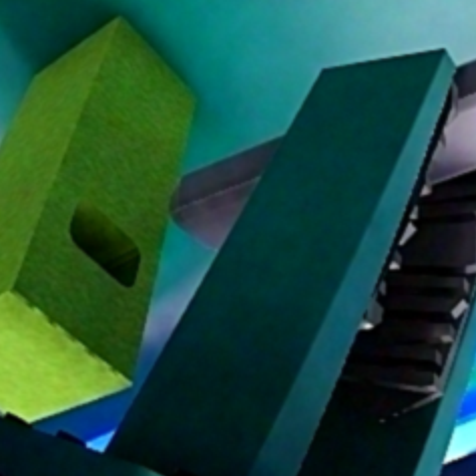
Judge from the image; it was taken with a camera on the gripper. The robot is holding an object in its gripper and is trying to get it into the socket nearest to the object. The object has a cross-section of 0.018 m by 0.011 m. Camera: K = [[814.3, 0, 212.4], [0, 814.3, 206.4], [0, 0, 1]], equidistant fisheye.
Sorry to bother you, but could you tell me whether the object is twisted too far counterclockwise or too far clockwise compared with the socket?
Counterclockwise

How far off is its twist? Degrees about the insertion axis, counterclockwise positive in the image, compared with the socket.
+10

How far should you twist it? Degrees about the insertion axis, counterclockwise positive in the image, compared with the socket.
-10

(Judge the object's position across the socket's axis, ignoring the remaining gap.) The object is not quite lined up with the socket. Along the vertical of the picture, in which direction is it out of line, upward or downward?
Downward

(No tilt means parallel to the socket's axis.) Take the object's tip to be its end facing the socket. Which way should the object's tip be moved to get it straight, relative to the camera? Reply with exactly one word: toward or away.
toward

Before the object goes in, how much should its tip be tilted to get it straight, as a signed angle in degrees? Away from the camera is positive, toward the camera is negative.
-3°

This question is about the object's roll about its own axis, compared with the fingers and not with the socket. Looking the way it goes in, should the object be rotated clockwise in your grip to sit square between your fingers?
Yes

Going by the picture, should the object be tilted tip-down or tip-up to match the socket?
tip-down

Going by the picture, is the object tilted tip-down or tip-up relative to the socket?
tip-up
